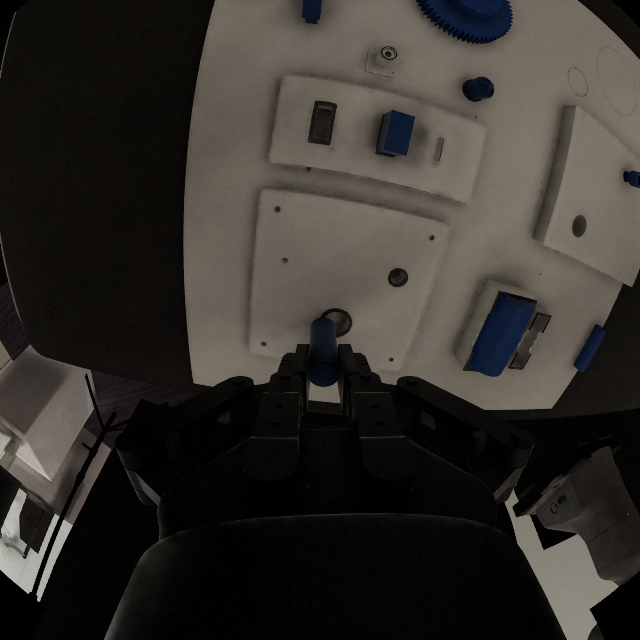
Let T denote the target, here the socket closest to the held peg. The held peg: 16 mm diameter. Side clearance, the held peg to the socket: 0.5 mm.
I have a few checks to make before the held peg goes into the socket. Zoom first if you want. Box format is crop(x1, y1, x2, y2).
crop(260, 300, 380, 420)
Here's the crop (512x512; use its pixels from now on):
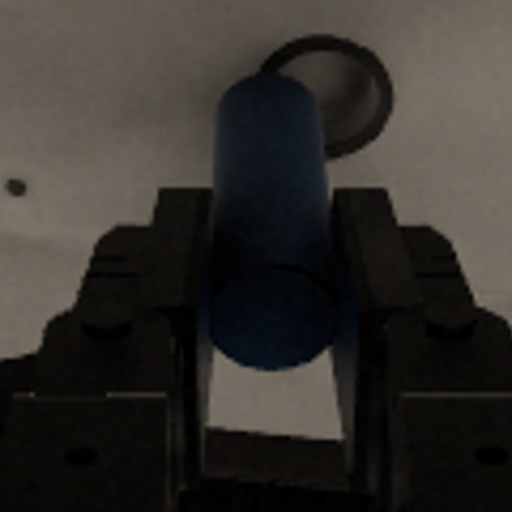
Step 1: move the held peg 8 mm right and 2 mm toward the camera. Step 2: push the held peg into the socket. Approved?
No. Swing the held peg's tail end 4° away from the camera, pivoting on its leading end. Then make that move, and slide it straight in.
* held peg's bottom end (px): (267, 118)
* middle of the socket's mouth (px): (322, 100)
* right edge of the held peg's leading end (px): (320, 114)
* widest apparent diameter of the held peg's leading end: 106 px
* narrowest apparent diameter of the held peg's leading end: 93 px
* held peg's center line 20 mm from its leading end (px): (269, 188)
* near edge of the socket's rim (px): (318, 50)
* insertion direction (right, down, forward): [-0.01, -0.51, 0.86]
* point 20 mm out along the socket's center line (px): (330, 176)
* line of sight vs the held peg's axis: 28°
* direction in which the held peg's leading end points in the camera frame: [0.00, -0.45, 0.89]
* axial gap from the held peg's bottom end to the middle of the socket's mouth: 1 mm
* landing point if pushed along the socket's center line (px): (267, 114)
